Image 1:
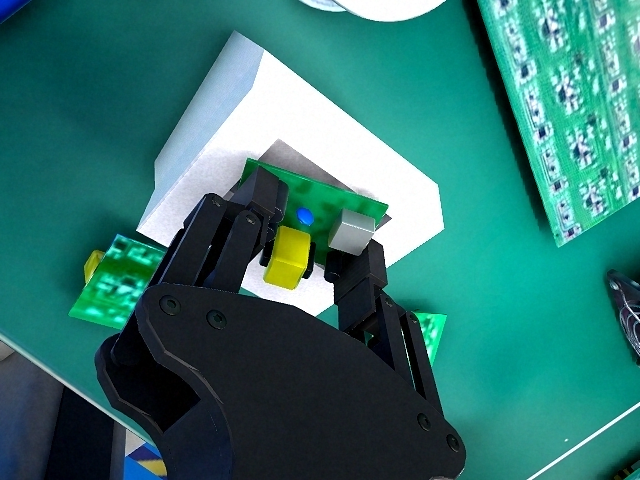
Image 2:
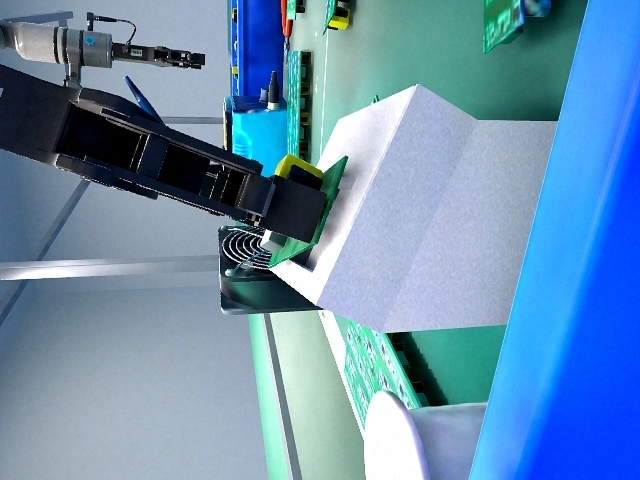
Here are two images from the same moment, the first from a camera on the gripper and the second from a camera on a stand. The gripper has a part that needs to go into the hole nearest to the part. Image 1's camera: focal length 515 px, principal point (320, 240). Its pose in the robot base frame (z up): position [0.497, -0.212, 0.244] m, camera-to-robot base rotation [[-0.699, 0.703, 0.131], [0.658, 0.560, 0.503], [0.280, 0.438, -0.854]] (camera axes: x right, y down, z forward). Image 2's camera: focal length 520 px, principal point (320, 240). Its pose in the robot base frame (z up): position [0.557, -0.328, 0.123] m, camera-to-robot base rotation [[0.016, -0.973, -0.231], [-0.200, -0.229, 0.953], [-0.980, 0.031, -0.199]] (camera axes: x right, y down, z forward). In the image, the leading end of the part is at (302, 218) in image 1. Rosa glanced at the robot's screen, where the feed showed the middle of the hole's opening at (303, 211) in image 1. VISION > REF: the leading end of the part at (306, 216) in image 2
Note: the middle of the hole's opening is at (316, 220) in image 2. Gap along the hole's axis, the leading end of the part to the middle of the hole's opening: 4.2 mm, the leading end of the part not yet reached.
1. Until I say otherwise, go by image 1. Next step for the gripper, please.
Twist the part 20° clockwise, as seen from its back end. Then slide it straight in.
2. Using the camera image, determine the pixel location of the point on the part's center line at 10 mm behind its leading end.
(299, 239)
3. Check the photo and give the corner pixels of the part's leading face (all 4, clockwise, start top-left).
(247, 156), (389, 204), (348, 270), (224, 232)
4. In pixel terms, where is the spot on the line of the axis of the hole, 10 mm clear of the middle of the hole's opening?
(301, 231)
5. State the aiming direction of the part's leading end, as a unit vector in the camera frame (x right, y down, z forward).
[0.09, -0.71, 0.70]
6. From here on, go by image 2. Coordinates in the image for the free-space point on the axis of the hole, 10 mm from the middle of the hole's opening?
(294, 209)
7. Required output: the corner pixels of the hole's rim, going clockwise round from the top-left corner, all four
(319, 179), (358, 175), (312, 273), (283, 256)
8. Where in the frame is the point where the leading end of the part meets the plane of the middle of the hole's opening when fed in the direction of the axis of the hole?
(316, 221)
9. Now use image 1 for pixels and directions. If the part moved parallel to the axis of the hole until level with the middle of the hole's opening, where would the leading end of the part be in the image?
(303, 210)
